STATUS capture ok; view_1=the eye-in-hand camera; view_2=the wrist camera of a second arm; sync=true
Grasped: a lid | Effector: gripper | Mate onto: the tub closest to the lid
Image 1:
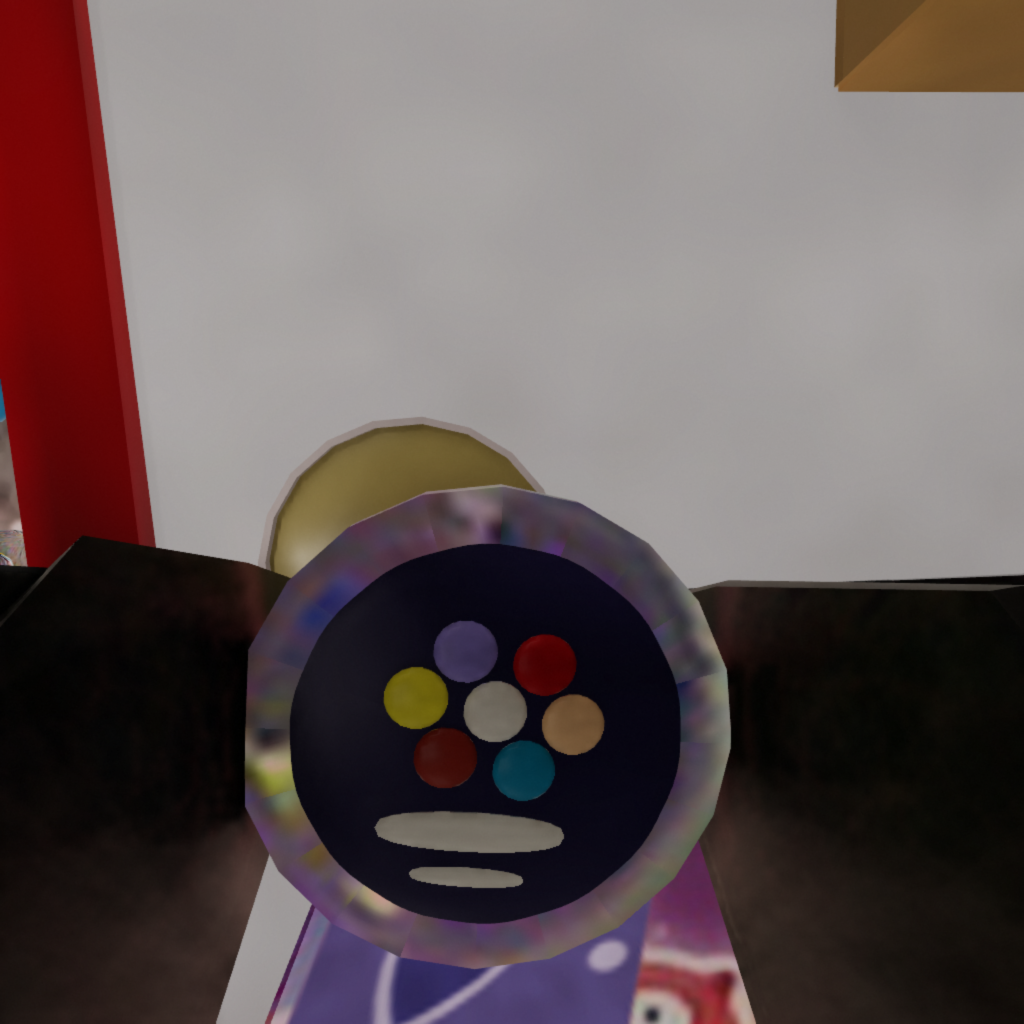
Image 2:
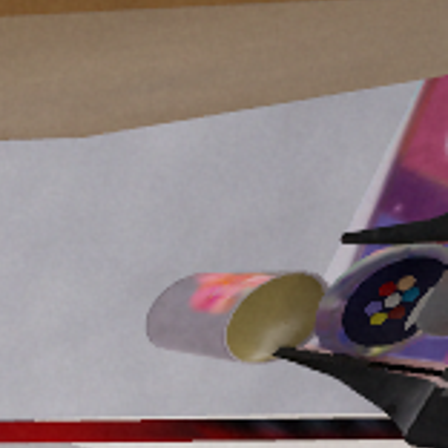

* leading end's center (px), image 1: x=487, y=715
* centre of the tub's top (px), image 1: x=414, y=570
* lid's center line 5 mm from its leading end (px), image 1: x=488, y=736
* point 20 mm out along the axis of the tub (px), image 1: x=398, y=608
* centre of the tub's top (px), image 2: x=277, y=319
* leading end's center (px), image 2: x=381, y=302
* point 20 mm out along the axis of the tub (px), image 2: x=325, y=322
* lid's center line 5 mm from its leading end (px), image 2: x=395, y=302
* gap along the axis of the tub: 28 mm
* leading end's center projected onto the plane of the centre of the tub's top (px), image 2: x=309, y=298
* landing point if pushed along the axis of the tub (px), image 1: x=483, y=631

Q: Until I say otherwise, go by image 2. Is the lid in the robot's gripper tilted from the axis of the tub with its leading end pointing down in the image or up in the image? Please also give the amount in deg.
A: 0 degrees

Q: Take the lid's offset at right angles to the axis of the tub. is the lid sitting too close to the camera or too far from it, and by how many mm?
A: too far from the camera, 9 mm

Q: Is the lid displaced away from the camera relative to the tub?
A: Yes

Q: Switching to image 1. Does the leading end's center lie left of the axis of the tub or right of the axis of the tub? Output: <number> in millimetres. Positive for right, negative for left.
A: 11
